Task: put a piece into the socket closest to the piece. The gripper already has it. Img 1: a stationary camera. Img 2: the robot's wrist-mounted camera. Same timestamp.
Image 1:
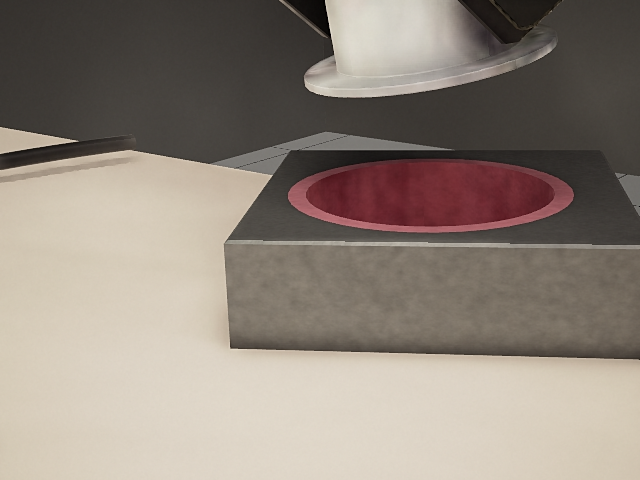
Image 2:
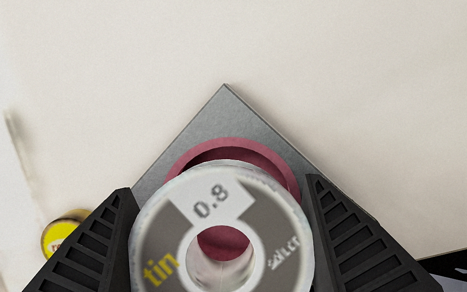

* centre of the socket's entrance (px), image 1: (428, 190)
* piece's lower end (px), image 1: (429, 64)
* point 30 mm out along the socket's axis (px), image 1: (429, 64)
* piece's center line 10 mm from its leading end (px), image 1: (422, 20)
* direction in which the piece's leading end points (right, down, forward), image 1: [0.19, 0.92, 0.33]
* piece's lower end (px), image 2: (223, 233)
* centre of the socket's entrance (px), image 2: (229, 207)
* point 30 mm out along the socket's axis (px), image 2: (224, 233)
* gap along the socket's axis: 30.0 mm
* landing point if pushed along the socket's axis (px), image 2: (229, 207)
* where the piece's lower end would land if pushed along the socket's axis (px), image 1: (429, 190)
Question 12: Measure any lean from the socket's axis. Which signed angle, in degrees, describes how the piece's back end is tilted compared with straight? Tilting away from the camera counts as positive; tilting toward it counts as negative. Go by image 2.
-9°
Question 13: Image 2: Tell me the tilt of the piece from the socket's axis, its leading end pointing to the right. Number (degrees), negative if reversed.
-2
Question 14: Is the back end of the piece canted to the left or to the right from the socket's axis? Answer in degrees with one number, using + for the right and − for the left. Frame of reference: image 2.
+2
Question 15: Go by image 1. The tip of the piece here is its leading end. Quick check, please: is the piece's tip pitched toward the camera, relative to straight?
No
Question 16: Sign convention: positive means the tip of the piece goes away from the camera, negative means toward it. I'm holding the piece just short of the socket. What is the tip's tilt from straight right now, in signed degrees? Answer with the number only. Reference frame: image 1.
3
